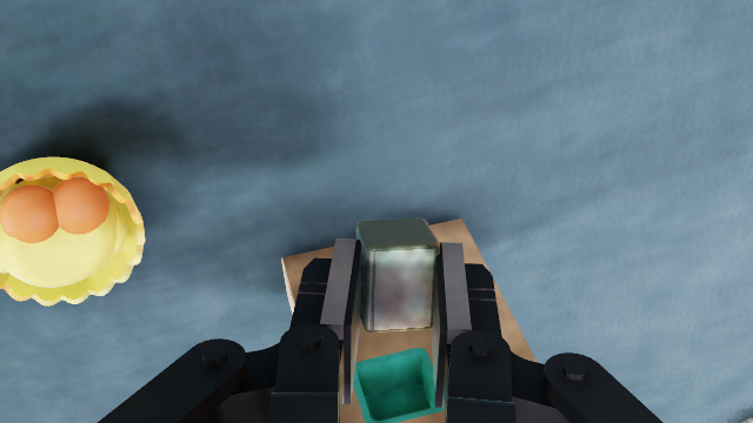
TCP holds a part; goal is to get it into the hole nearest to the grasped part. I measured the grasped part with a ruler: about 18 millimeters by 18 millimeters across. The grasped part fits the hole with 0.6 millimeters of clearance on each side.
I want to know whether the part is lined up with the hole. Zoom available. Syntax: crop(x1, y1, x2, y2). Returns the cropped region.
crop(220, 103, 540, 423)
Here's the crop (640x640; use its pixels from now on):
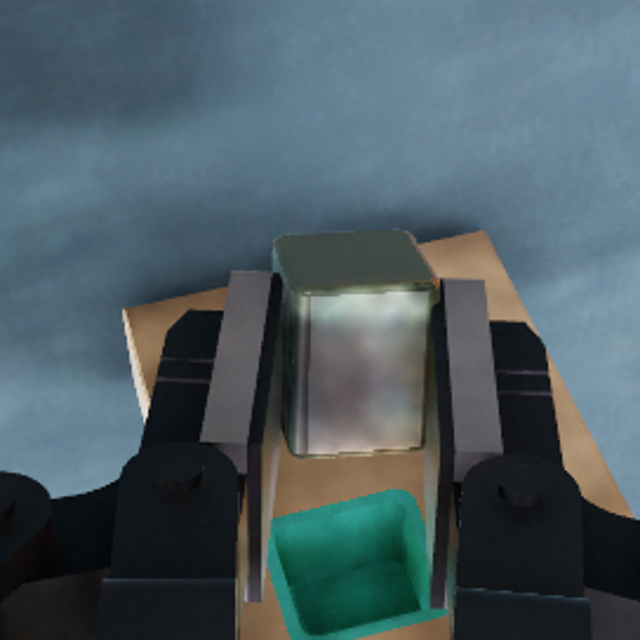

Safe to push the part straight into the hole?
No. Tilt the part's rear end 4° left and 20° to the near side, pivoting on its leading end. Twist it 5° counterclockwise, as seen from its rear end. Then slide it straight in.

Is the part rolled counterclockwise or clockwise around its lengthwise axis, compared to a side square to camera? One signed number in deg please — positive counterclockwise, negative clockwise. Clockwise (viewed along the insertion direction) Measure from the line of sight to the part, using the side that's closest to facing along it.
+12

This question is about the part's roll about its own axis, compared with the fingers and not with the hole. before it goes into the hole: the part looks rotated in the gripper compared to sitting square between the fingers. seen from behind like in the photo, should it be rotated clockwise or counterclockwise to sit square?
clockwise

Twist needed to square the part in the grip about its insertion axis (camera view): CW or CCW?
CW

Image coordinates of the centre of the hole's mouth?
[354, 566]

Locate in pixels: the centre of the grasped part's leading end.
[349, 423]

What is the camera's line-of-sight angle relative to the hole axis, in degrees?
37

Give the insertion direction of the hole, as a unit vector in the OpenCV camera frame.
[0.05, 0.75, 0.66]

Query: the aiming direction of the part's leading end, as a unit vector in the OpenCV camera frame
[-0.02, 0.93, 0.36]

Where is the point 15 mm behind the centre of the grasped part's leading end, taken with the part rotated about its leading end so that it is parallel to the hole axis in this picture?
[344, 340]

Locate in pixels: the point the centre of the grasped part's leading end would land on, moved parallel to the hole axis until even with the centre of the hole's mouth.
[356, 563]
